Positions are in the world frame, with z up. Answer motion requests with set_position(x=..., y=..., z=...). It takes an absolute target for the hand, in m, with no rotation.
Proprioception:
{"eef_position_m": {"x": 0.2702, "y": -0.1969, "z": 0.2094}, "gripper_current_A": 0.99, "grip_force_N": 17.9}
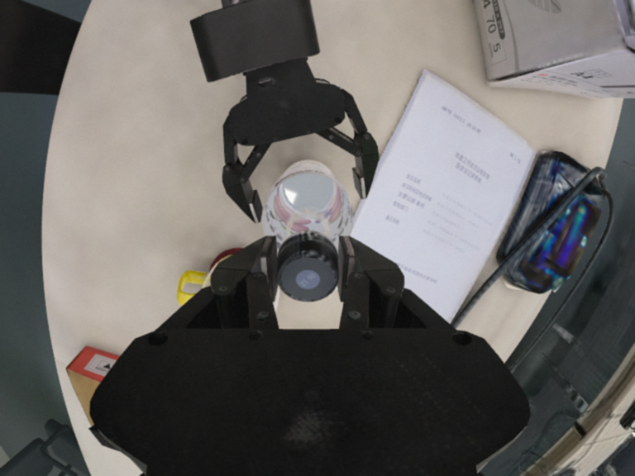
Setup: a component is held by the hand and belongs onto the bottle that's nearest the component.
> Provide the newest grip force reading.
17.9 N
